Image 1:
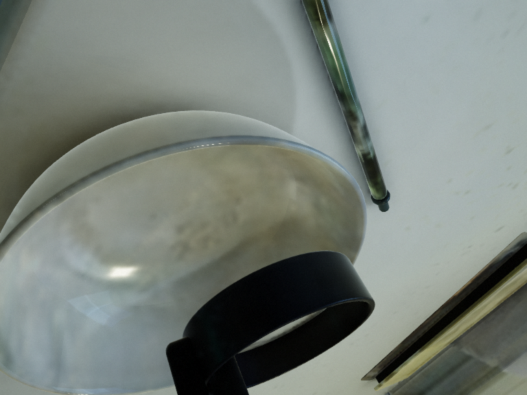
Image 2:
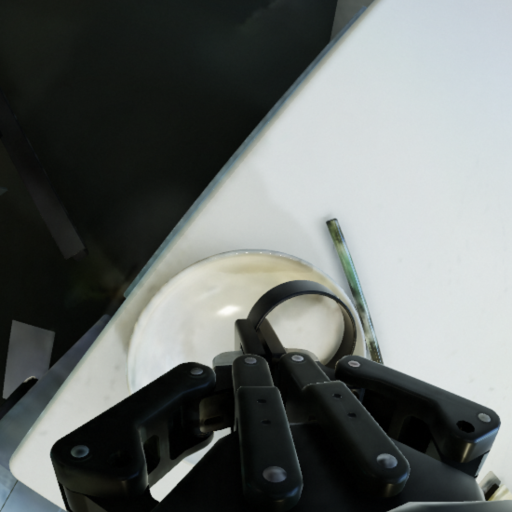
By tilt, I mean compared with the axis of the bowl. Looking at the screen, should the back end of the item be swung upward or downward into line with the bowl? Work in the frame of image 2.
upward
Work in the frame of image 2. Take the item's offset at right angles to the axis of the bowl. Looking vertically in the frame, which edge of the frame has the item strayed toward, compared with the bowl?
The top edge
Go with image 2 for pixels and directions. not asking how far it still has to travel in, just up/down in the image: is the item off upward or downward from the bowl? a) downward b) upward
b
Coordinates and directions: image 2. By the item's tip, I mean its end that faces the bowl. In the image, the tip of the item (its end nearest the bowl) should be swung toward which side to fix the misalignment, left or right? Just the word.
right
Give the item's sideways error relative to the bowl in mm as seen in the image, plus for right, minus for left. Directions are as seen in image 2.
+13.5 mm
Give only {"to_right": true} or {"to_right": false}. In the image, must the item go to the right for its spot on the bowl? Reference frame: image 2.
{"to_right": false}
